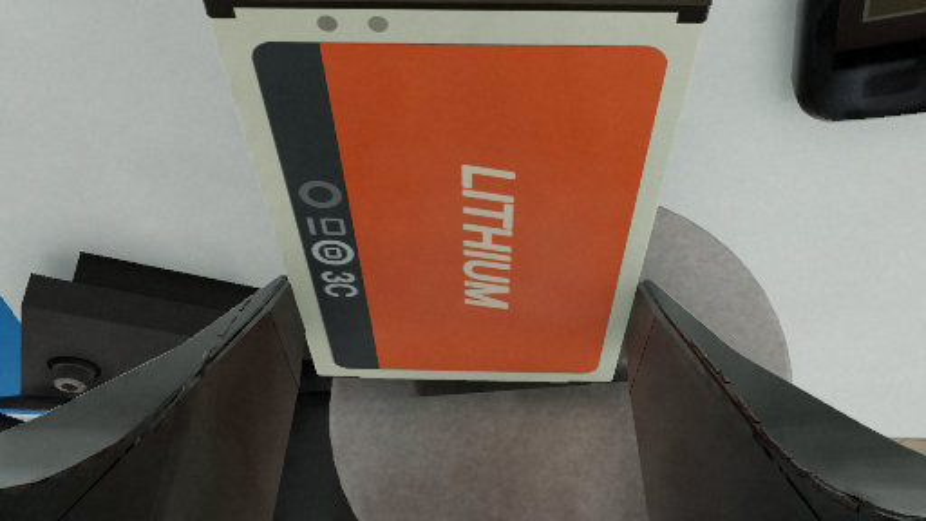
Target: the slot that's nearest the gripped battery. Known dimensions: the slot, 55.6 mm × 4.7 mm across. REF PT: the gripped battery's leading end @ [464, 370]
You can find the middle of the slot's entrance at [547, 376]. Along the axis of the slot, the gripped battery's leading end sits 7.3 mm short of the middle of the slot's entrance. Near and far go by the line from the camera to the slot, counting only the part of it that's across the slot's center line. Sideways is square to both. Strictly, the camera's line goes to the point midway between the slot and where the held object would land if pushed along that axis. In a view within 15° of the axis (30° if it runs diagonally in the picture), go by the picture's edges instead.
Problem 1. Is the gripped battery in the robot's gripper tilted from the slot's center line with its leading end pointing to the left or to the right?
Left

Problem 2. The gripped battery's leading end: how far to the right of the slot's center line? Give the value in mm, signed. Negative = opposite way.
-13.7

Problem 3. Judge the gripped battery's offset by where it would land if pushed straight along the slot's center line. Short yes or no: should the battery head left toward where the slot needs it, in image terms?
No
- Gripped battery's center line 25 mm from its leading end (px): [462, 298]
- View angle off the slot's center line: 27°
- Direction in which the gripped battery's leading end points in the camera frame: [0.01, 0.57, 0.82]
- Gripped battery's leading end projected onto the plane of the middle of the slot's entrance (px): [473, 386]
